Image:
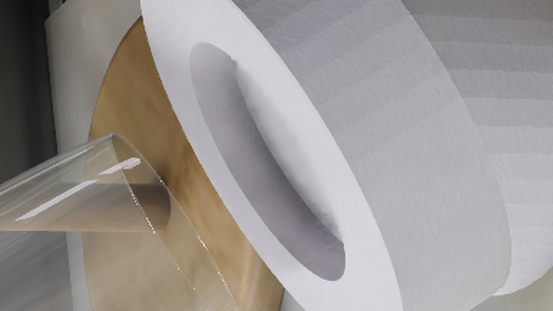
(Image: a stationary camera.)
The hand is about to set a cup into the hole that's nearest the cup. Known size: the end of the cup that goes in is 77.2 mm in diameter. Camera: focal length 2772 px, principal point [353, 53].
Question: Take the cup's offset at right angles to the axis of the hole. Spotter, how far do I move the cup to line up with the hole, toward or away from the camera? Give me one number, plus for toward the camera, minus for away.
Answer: +12.4 mm
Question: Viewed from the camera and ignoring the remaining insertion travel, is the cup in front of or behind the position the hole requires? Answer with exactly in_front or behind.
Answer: behind
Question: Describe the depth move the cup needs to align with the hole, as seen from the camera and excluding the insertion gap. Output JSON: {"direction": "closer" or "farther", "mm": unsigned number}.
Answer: {"direction": "closer", "mm": 12.4}
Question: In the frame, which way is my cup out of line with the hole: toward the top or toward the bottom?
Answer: bottom
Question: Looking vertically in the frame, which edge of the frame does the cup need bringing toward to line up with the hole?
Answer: The top edge
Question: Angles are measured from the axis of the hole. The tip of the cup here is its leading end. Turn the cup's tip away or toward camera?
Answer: away
